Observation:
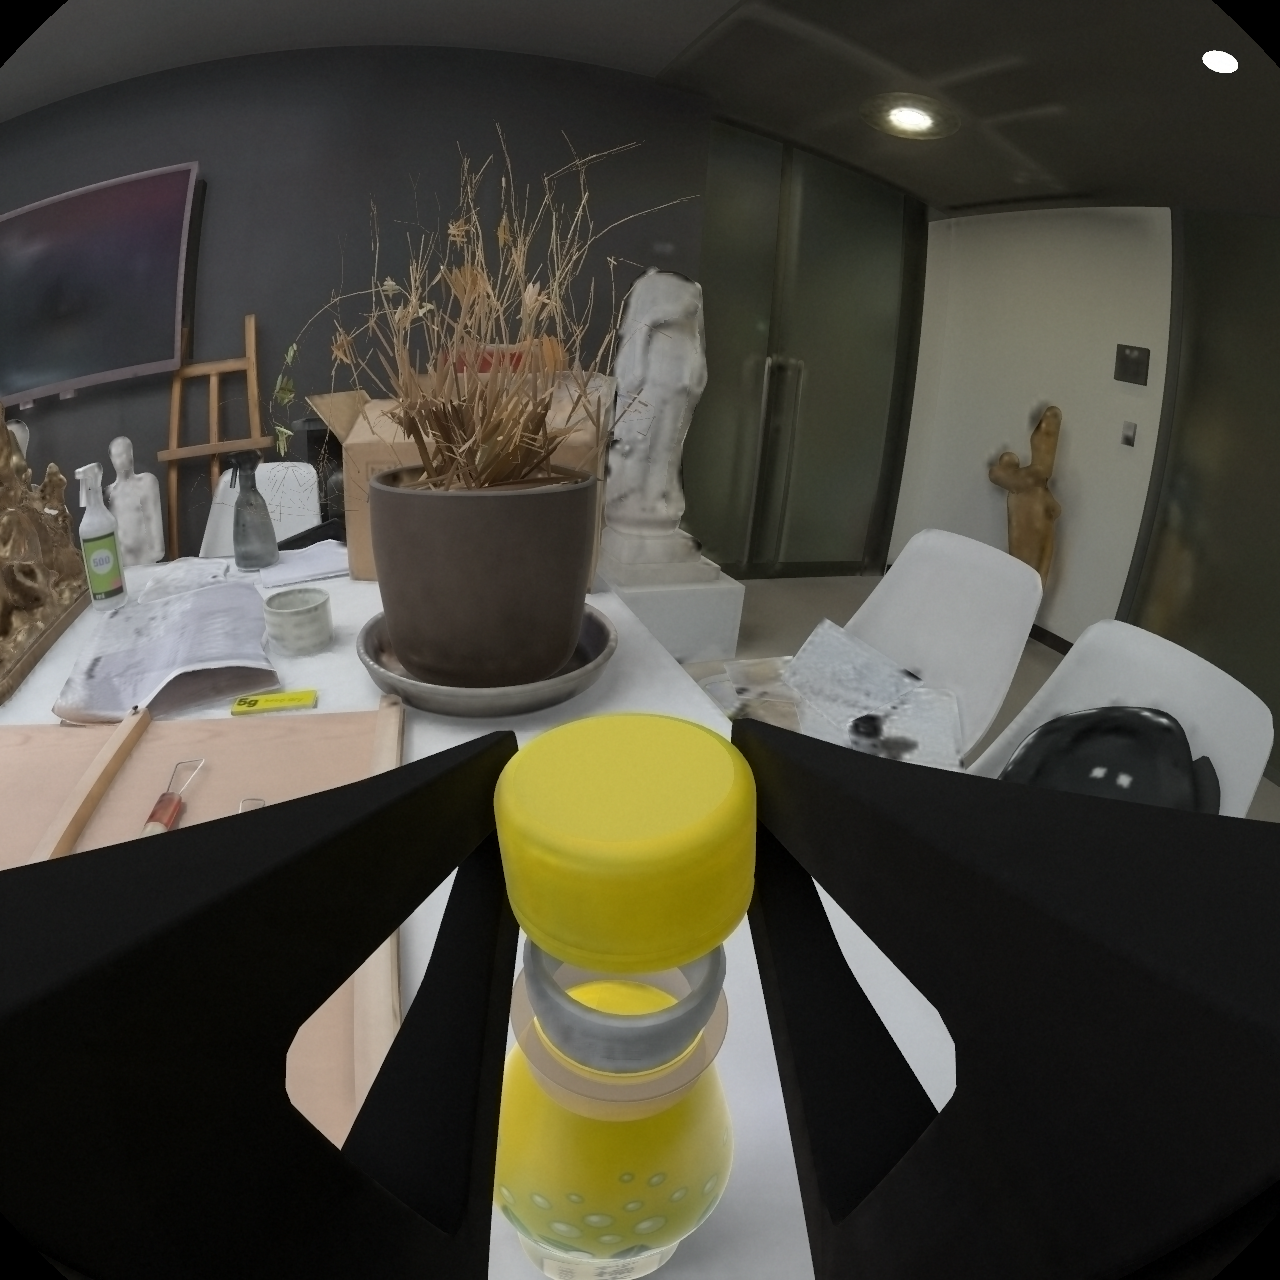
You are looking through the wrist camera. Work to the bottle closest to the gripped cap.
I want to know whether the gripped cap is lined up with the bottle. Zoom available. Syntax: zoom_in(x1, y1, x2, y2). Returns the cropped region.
zoom_in(500, 700, 910, 1110)
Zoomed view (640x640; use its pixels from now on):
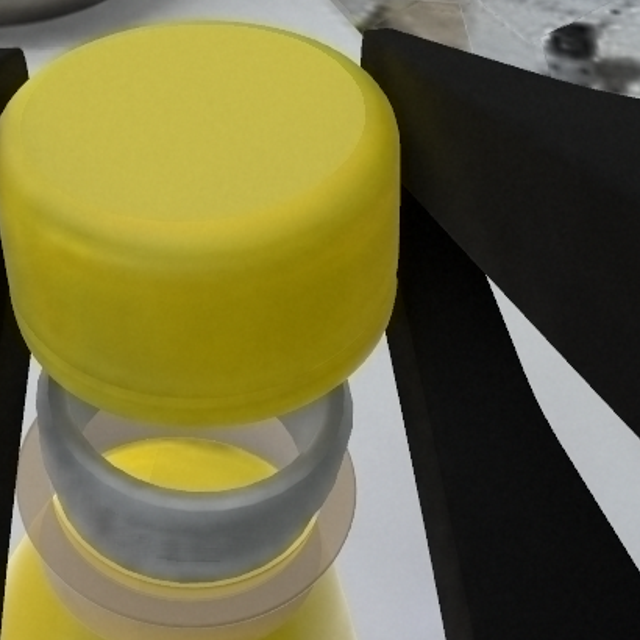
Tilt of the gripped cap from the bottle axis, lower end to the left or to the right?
Right
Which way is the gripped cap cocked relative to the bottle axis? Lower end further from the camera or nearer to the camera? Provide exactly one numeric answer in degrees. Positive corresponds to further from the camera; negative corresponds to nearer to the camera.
-1
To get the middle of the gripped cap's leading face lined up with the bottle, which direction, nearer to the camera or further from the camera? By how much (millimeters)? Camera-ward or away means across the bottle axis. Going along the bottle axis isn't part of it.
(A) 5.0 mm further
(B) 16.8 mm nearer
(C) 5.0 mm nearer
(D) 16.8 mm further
C
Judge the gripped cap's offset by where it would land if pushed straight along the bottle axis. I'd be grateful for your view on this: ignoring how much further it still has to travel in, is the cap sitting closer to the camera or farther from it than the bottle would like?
farther
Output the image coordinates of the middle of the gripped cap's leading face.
[204, 284]
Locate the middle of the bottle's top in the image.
[197, 384]
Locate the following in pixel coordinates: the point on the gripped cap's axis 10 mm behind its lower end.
[197, 193]
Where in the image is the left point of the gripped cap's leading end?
[21, 276]
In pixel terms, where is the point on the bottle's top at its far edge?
[208, 277]
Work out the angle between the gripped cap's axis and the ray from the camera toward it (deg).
45
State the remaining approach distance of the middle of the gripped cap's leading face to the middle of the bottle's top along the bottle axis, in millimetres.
7.3 mm
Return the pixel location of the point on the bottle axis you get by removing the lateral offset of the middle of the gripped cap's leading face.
[202, 330]
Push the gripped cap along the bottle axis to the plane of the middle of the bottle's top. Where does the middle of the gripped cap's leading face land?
[198, 339]
